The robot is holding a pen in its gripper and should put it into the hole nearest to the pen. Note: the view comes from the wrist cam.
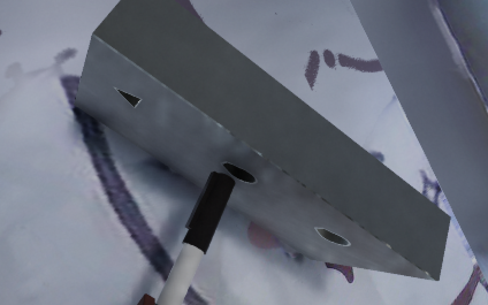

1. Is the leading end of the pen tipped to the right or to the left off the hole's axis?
left
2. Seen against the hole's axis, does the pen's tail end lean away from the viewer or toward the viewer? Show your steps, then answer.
If it were straight, the pen would be seen about 72° from end-on
It's seen about 68° from end-on
Its tail end leans 72 - 68 = 4° toward the viewer, so its leading end points away from the viewer
=> toward
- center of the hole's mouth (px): (239, 173)
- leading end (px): (224, 176)
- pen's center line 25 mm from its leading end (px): (201, 227)
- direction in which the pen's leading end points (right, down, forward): [0.41, -0.77, 0.49]
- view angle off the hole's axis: 71 deg
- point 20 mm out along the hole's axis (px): (220, 211)
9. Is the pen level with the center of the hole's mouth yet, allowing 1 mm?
no
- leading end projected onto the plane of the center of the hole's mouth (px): (229, 166)
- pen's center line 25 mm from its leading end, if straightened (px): (198, 226)
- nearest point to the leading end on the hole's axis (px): (234, 183)
